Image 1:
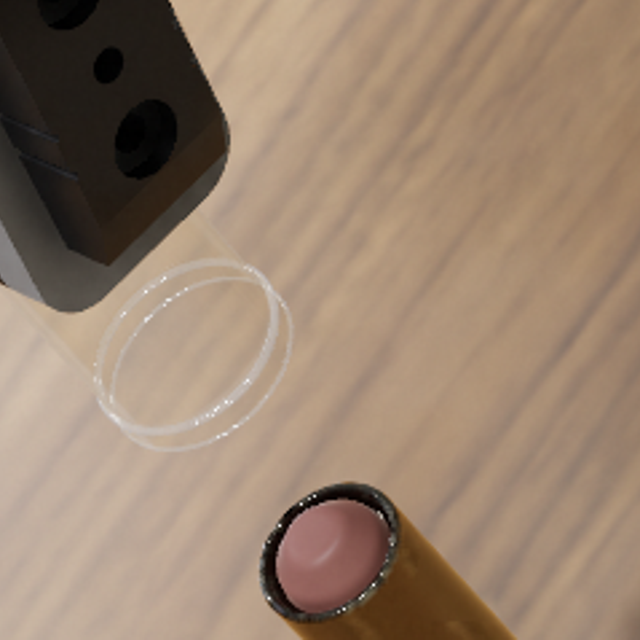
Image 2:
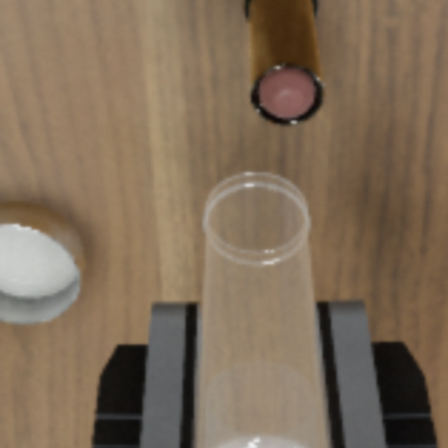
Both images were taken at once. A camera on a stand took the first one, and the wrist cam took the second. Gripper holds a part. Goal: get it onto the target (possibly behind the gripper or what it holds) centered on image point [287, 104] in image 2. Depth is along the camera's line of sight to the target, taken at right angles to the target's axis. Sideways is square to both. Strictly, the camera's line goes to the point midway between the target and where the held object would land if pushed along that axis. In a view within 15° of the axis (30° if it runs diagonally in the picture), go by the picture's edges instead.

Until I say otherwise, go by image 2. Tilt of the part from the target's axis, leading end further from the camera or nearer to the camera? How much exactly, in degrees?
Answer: nearer, 1.0°

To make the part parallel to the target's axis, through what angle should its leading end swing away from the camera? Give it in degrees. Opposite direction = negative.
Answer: 1.0

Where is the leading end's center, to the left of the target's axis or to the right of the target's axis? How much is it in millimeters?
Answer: left, 6.8 mm

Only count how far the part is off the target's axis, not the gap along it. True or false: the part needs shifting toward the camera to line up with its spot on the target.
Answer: True

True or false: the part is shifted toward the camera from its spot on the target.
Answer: False
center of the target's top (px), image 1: [312, 533]
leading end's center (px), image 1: [202, 364]
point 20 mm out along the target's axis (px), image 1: [208, 424]
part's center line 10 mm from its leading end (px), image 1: [146, 301]
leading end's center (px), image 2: [256, 213]
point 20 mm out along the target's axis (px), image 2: [292, 163]
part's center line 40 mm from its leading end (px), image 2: [260, 404]
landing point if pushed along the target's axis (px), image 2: [254, 110]
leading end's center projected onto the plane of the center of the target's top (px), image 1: [371, 545]

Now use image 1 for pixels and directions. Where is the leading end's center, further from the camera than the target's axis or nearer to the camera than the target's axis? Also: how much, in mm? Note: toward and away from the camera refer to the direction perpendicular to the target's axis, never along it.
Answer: nearer, 6.2 mm
